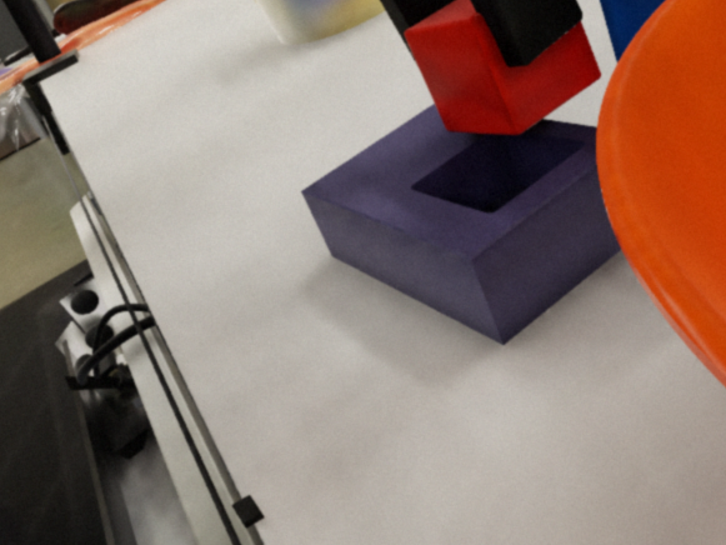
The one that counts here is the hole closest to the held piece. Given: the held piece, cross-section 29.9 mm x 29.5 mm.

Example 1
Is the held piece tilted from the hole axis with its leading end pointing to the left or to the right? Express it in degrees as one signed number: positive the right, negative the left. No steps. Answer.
4

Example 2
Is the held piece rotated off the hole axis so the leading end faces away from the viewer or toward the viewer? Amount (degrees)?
Toward, 5°

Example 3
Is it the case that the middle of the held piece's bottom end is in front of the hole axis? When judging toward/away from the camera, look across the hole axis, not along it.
No

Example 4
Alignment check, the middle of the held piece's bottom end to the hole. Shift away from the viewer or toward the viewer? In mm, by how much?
Toward, 18.9 mm

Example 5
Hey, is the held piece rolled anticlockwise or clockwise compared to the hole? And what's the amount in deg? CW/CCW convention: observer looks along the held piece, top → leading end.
Clockwise, 1°

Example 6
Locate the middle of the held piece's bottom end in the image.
(521, 106)

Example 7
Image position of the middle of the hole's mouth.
(494, 166)

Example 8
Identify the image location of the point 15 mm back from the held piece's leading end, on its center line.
(500, 53)

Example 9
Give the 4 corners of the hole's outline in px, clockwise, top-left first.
(407, 188), (497, 126), (589, 142), (491, 215)

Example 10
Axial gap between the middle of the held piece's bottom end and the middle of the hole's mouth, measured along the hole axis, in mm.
4.3 mm

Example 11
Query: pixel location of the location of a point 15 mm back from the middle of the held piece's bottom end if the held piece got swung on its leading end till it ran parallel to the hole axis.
(504, 53)

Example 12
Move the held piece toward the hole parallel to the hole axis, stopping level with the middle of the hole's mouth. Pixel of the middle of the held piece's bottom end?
(526, 121)

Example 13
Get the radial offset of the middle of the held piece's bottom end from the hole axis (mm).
21.7 mm
